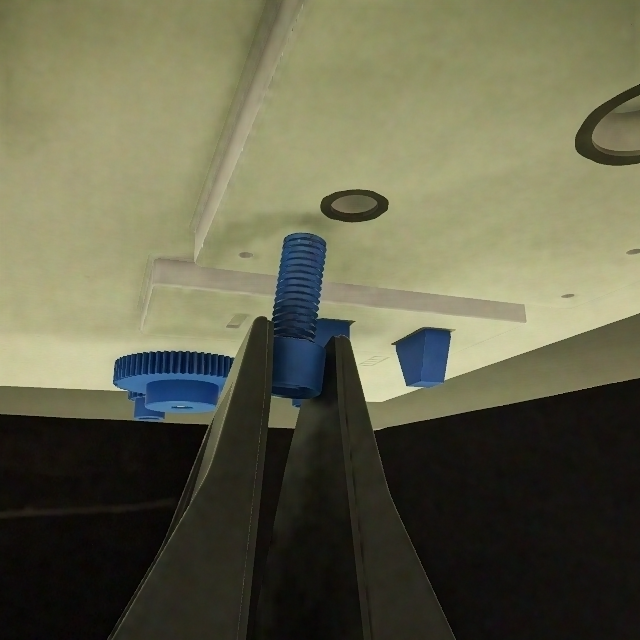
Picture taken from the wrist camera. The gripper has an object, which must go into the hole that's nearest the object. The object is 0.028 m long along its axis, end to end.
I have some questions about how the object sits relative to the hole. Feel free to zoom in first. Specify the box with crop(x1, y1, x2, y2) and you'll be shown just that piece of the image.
crop(160, 180, 450, 470)
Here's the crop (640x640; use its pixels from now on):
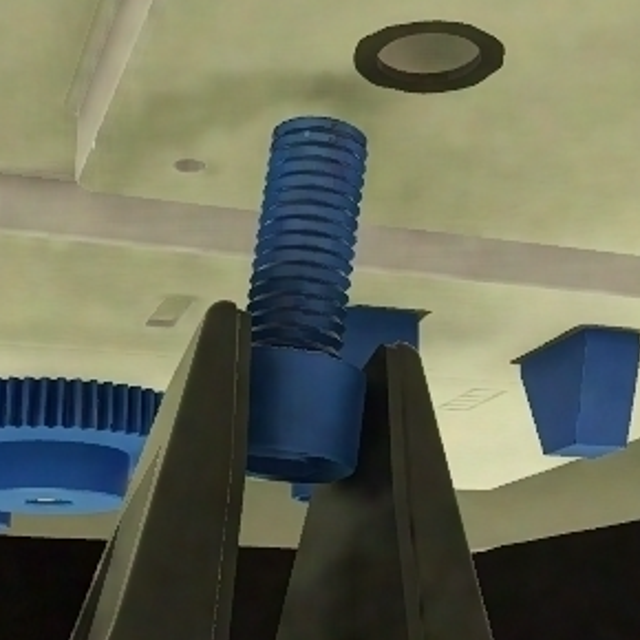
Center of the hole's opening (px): (428, 58)
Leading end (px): (321, 138)
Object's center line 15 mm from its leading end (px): (299, 304)
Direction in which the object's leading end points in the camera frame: [0.11, -0.94, 0.31]
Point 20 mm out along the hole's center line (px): (437, 284)
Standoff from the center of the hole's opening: 6 mm
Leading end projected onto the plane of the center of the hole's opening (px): (320, 73)
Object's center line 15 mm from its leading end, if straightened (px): (322, 307)
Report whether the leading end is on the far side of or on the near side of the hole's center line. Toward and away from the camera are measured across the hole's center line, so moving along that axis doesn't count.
Far side
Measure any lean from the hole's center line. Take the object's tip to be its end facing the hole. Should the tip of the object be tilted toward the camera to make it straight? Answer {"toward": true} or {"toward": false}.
{"toward": true}
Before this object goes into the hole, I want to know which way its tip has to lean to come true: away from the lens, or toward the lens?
Toward the lens
